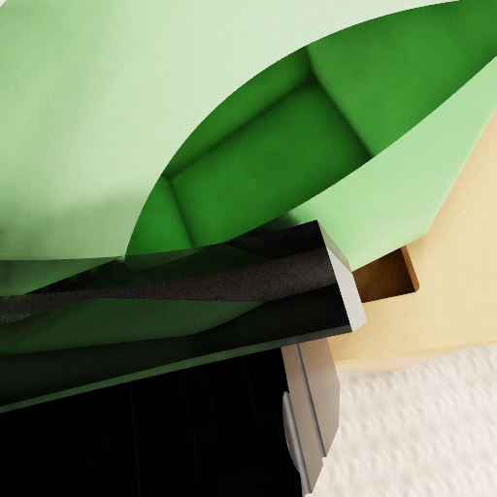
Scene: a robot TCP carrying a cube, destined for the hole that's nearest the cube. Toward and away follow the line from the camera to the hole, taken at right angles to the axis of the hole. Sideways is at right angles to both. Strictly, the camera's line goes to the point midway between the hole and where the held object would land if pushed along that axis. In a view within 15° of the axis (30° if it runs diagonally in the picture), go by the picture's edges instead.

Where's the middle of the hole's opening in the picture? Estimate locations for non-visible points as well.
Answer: (265,209)
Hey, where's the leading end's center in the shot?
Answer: (271,200)
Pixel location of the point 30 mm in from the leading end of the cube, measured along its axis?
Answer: (164,86)
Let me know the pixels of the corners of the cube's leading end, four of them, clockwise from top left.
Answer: (168,178), (314,75), (428,234), (225,335)
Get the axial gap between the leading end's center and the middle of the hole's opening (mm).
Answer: 1.7 mm
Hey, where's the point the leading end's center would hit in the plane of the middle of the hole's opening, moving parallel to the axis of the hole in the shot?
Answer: (275,203)
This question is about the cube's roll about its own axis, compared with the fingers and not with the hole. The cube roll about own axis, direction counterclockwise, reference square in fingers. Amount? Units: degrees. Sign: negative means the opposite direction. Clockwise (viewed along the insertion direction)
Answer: 12
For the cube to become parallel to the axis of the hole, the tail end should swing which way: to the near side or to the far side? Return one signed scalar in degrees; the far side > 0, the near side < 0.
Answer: 2
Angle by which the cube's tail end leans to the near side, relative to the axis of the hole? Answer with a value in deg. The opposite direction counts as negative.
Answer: 2
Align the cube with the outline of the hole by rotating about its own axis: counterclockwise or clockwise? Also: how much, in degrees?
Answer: Clockwise, 13°
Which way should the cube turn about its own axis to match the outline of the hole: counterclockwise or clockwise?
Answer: Clockwise
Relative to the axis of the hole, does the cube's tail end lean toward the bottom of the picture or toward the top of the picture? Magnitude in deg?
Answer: Up, 4°
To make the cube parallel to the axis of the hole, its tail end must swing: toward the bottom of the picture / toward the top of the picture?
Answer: Down
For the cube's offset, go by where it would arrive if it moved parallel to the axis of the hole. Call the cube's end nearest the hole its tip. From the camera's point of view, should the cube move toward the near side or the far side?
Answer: Toward the far side.
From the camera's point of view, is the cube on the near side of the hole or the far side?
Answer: The near side.
